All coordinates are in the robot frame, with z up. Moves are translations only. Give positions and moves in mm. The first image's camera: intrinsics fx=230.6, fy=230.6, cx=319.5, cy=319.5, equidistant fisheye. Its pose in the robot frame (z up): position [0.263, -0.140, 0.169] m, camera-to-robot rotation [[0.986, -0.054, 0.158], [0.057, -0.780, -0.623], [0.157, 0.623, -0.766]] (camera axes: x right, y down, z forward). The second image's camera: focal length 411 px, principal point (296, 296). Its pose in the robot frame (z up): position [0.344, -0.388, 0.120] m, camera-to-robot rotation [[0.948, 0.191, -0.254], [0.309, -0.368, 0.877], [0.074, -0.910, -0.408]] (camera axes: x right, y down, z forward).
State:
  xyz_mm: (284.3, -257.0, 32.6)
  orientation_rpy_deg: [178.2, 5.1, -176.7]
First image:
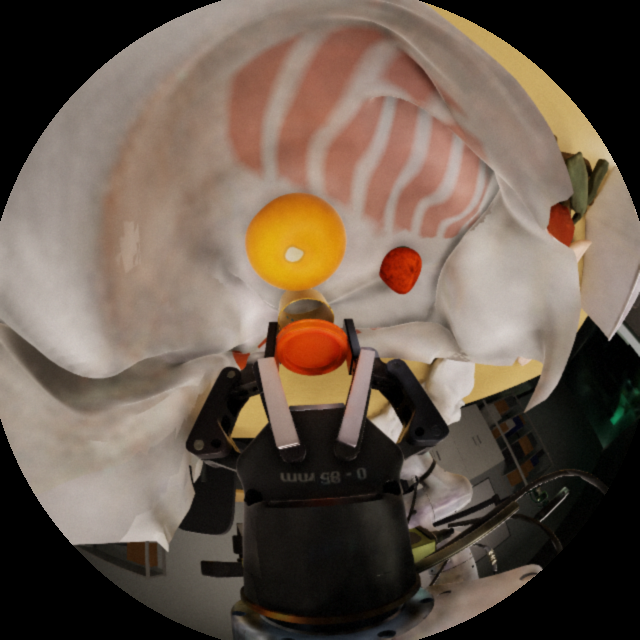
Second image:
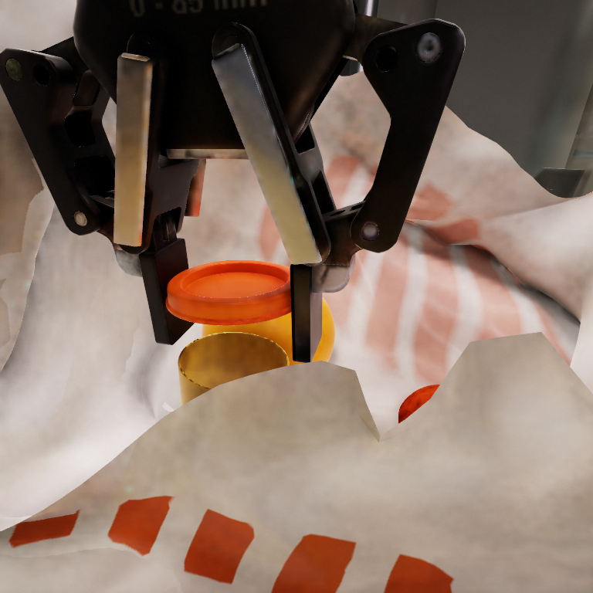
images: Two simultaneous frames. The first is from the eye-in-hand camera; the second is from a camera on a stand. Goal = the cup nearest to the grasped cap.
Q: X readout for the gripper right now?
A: 284.3
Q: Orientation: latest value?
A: [178.2, 5.1, -176.7]
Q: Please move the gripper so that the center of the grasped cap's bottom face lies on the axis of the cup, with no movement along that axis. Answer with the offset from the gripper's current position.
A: (-0.8, 0.5, 0.0)
